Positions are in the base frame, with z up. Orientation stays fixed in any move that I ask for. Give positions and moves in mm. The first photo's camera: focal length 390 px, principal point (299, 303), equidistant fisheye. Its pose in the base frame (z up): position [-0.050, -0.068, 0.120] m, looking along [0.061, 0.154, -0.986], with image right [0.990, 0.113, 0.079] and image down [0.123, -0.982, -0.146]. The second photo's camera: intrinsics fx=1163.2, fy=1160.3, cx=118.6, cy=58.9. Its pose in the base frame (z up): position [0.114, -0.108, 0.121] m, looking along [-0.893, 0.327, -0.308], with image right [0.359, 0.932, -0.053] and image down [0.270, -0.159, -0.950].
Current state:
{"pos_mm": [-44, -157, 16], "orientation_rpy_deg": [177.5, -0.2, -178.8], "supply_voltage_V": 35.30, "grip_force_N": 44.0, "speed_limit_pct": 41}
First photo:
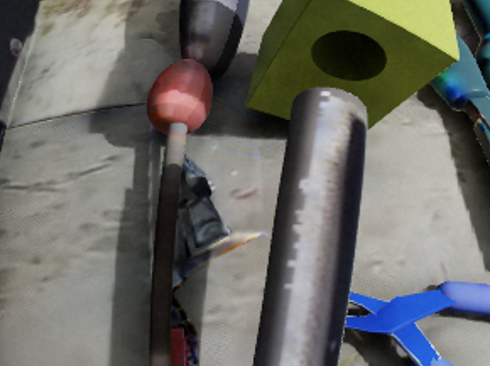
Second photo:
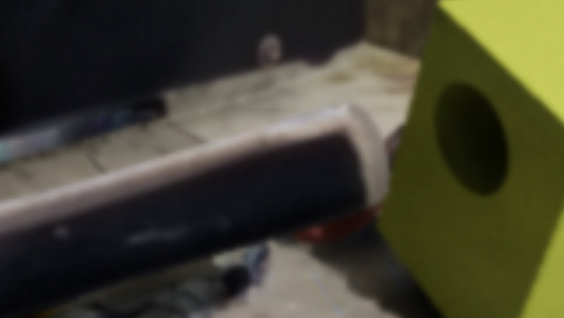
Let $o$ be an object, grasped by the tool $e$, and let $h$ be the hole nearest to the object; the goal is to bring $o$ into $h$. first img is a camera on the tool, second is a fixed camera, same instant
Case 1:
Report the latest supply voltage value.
35.30 V

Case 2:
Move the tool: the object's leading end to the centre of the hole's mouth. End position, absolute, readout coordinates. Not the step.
[-40, -138, 16]
